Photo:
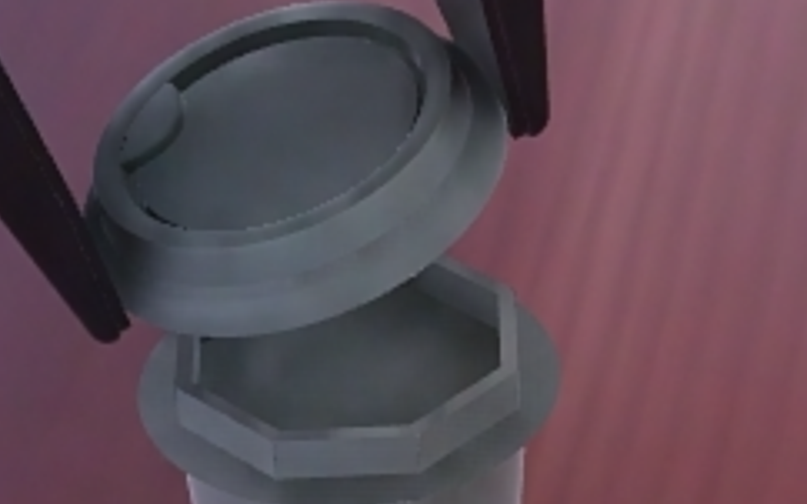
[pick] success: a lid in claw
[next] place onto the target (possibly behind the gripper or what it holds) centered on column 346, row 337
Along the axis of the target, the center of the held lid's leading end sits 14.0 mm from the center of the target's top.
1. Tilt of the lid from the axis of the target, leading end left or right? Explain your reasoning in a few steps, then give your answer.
Leading end at [299, 186]
10 mm back along its center line: [259, 93]
If it were straight, that would be at [290, 82]
The difference has a component of 31.4 px left
At about 12.44 px/mm, that's 31.4 / 12.44 = 2.5 mm
Its top leans asin(2.5 / 10) = 14° that way, so its leading end points right
Answer: right
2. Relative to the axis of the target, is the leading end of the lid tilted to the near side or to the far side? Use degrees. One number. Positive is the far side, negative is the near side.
5
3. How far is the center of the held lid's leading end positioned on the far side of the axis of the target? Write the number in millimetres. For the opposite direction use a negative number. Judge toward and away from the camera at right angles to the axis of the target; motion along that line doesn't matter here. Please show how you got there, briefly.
Leading end at [299, 186], target at [346, 337]
Gap along the axis ≈ 14.0 mm
Pushed straight on, it lands at [310, 326]
Its miss has a component of 14.3 px to the far side
Scale that way ≈ 6.83 px/mm
Offset = 14.3 / 6.83 = 2.1 mm
Answer: 2.1
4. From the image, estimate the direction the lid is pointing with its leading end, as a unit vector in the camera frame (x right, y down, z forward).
[0.27, 0.74, 0.62]
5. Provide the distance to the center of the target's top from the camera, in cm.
33.5 cm
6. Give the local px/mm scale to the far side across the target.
6.9
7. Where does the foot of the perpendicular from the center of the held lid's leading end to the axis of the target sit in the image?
[335, 197]
